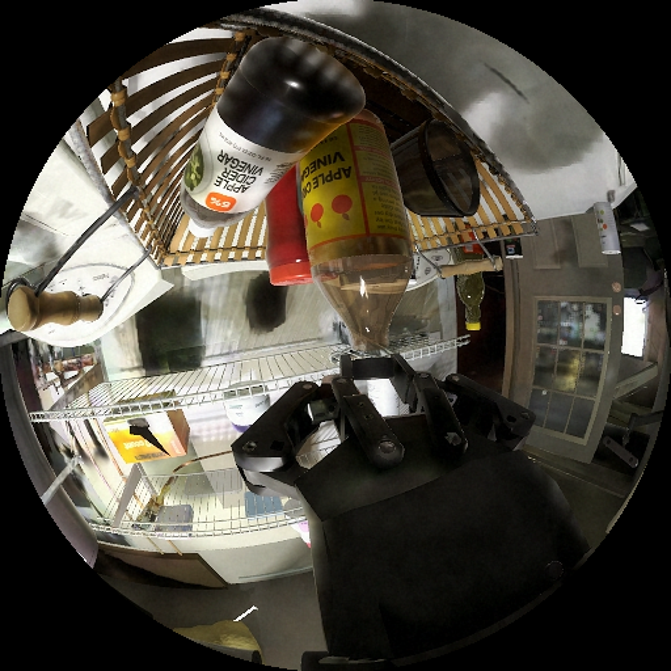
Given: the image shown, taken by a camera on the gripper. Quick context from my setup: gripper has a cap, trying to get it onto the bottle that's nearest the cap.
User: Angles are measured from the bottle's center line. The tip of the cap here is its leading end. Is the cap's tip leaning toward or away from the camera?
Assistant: It's leaning away from the camera.
